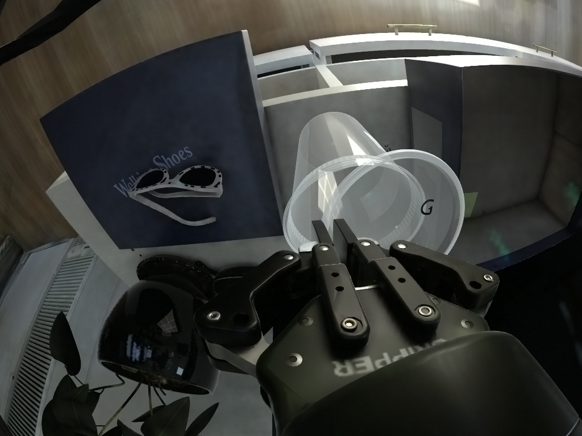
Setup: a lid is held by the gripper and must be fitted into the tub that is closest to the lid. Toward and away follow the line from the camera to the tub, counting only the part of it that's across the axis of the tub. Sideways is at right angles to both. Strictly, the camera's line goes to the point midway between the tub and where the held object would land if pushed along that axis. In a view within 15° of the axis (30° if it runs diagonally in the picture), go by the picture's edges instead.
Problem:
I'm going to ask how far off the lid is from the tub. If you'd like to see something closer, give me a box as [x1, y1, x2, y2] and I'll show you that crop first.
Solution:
[240, 40, 530, 330]
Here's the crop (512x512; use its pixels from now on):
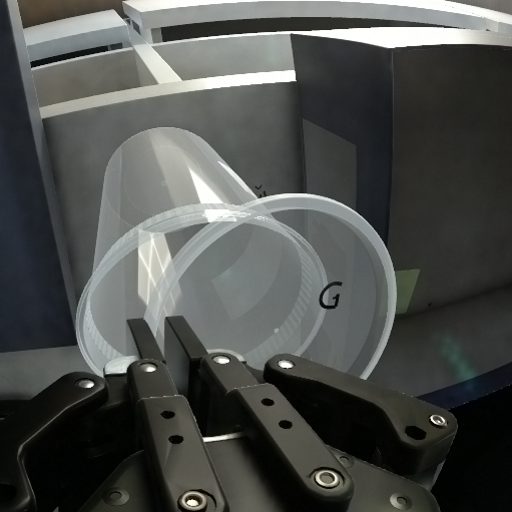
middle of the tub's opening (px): x=206, y=326
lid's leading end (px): x=275, y=329
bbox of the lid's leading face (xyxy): [154, 207, 376, 426]
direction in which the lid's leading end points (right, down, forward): [-0.05, -0.46, 0.89]
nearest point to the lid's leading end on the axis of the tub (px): x=214, y=354
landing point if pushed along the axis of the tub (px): x=264, y=303
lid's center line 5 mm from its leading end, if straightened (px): x=279, y=338
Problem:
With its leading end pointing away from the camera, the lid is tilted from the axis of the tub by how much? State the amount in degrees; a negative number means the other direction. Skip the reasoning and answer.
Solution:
+13
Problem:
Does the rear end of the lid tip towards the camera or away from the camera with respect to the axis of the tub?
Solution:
towards
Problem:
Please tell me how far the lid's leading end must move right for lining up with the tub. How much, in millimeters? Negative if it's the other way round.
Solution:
-28.1
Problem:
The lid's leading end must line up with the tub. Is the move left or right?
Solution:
left
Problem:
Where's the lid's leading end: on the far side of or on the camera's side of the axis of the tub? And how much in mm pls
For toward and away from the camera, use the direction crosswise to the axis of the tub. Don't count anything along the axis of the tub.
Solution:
1.6 mm to the camera's side
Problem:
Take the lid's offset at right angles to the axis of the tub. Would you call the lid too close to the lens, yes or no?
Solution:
Yes
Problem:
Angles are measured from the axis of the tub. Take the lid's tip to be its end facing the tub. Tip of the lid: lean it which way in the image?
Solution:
Right
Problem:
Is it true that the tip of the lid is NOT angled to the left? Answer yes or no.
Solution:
no
